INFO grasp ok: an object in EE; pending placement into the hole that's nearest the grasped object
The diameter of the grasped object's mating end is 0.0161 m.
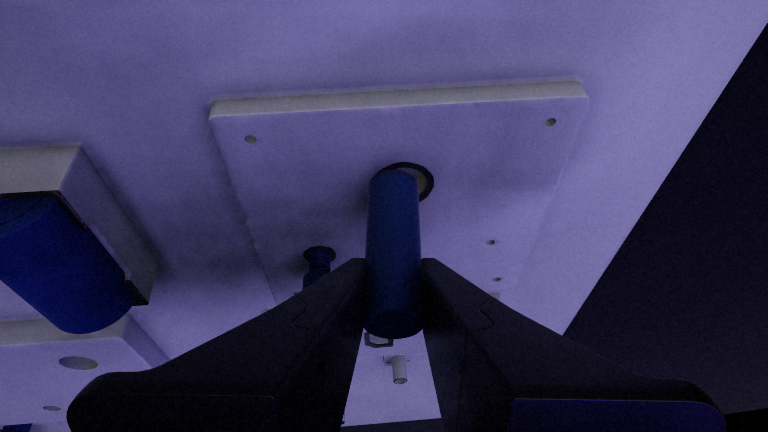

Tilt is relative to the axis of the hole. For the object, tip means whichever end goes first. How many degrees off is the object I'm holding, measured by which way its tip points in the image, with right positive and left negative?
5°
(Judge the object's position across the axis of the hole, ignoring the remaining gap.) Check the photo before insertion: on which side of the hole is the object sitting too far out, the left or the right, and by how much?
The left, 2.8 mm
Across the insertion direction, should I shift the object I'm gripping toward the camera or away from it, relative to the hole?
I should shift it away from the camera.
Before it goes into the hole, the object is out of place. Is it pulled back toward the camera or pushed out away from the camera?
Pulled back
